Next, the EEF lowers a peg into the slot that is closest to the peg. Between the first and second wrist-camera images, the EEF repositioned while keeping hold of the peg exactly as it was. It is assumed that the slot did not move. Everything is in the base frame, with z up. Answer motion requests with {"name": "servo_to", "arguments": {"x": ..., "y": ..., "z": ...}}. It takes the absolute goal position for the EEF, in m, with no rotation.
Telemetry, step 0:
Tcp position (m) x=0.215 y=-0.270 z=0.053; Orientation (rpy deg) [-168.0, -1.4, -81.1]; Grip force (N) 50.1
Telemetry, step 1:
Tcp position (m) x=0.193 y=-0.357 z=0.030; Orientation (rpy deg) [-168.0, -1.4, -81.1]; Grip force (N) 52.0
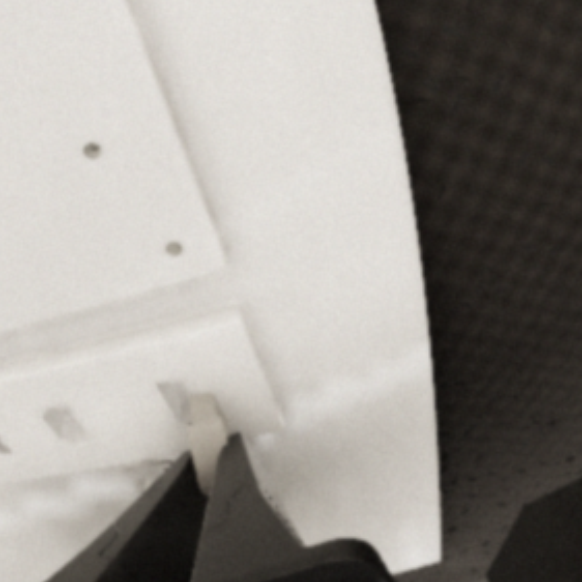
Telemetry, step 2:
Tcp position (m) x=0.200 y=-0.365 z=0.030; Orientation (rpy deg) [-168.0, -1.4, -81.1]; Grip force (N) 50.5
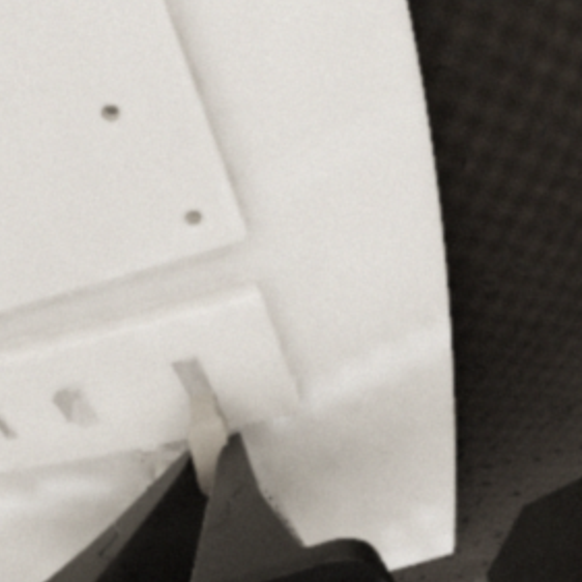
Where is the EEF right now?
x=0.200 y=-0.365 z=0.030
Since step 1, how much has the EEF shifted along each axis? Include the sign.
x=0.007 y=-0.008 z=0.000
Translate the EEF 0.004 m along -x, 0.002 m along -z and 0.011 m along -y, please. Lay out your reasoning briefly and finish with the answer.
Now at x=0.200 y=-0.365 z=0.030
Move by x=-0.004 y=-0.011 z=-0.002
x: 0.200 - 0.004 = 0.196
y: -0.365 - 0.011 = -0.376
z: 0.030 - 0.002 = 0.028
=> {"name": "servo_to", "arguments": {"x": 0.196, "y": -0.376, "z": 0.028}}
